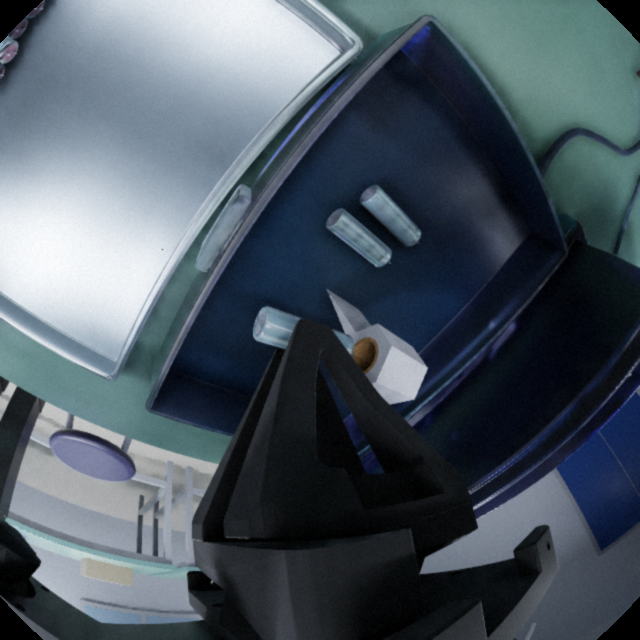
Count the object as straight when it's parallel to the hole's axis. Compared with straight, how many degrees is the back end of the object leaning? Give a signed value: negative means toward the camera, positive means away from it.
+2.9°

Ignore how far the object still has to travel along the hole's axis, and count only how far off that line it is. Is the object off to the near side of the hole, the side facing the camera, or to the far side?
far

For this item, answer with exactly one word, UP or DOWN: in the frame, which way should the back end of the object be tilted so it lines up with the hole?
UP

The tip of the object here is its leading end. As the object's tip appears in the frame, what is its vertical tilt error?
Tip tilted up
